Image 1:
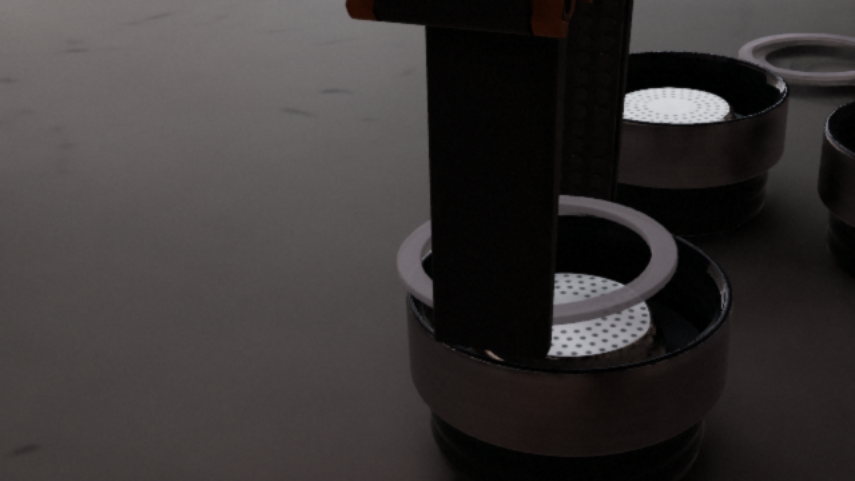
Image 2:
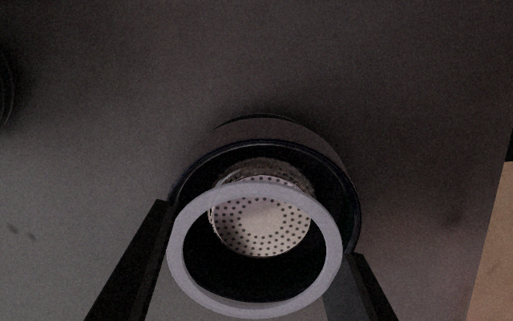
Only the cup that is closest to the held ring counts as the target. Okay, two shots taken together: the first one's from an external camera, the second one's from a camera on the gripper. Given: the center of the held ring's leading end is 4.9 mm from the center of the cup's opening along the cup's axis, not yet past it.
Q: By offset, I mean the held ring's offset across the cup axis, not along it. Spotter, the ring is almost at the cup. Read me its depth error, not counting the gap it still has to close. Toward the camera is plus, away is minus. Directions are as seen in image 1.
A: -2.2 mm

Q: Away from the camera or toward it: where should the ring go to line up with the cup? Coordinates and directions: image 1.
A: Toward it

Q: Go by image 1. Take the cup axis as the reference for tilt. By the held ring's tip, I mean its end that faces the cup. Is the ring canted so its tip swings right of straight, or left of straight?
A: Right

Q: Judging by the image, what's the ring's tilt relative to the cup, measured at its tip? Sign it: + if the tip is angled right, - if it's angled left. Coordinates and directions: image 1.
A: 1.8°
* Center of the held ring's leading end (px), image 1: (535, 257)
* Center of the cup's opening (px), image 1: (566, 283)
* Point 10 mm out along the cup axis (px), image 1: (567, 241)
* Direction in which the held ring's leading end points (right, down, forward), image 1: [0.07, 0.90, 0.43]
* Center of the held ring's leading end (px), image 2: (254, 254)
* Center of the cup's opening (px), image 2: (262, 230)
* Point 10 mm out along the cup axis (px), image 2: (263, 249)
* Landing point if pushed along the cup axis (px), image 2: (254, 245)
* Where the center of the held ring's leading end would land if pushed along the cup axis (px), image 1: (535, 278)
